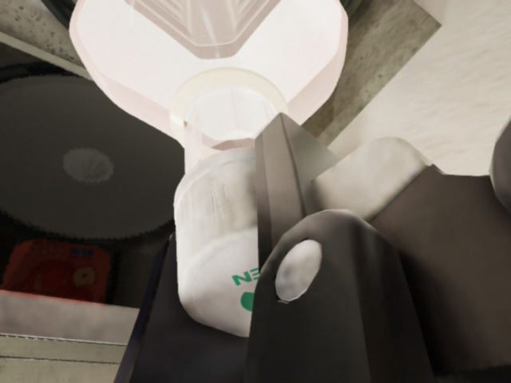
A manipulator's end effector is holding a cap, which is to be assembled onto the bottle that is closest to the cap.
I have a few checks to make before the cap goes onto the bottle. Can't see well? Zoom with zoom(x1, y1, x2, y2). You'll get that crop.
zoom(120, 50, 360, 290)
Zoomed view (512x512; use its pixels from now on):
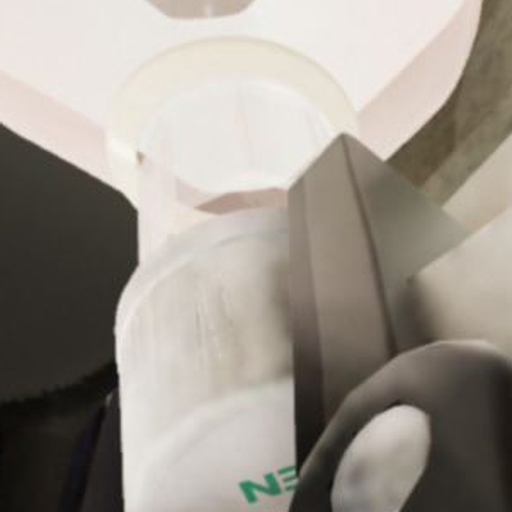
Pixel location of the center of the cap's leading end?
(269,333)
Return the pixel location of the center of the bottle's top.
(257,264)
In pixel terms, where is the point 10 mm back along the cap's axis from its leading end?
(283,402)
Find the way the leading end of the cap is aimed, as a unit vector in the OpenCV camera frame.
[-0.16, -0.60, 0.78]
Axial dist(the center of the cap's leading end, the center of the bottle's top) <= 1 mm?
no
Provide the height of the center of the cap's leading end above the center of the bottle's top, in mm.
8.7
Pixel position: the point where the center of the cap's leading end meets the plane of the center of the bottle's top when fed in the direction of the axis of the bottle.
(259,274)
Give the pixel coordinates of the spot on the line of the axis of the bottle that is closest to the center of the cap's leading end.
(267,323)
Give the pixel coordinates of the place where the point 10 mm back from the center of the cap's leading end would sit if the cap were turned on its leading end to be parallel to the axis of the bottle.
(282,413)
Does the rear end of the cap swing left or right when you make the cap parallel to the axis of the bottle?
left
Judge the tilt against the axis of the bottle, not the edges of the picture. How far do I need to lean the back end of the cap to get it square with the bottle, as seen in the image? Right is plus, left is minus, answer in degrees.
-2°
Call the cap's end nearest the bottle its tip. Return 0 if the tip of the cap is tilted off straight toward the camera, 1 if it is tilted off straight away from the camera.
1
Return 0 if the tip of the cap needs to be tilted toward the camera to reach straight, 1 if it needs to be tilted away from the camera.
0
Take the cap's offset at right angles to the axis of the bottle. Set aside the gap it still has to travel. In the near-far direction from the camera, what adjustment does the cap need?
Move it nearer the camera.
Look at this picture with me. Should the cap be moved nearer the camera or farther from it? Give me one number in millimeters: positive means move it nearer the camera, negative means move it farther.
+1.7 mm
